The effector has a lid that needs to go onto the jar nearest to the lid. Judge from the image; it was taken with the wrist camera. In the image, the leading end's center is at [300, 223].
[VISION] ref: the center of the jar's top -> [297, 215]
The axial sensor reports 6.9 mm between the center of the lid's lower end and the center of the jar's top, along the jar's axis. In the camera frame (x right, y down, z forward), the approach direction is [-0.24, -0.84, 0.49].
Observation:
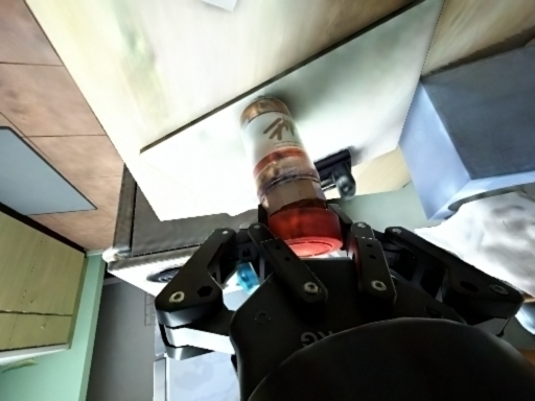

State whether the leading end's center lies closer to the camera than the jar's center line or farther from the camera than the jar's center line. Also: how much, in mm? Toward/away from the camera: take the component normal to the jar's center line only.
1.2 mm farther

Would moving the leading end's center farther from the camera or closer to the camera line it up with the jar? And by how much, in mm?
1.2 mm closer

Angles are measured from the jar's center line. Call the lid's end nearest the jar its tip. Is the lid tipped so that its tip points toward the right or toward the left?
Its tip points toward the right.

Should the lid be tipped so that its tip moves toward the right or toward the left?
Its tip should move toward the left.

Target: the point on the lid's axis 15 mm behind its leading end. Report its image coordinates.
[303, 242]

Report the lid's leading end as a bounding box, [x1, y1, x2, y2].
[264, 207, 338, 235]

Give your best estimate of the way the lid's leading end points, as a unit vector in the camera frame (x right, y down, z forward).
[-0.03, -0.87, 0.48]

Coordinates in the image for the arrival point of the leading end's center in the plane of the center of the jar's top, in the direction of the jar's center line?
[297, 215]

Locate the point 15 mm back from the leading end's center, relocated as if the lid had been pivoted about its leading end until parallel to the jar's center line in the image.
[307, 242]

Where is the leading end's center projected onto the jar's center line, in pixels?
[300, 223]
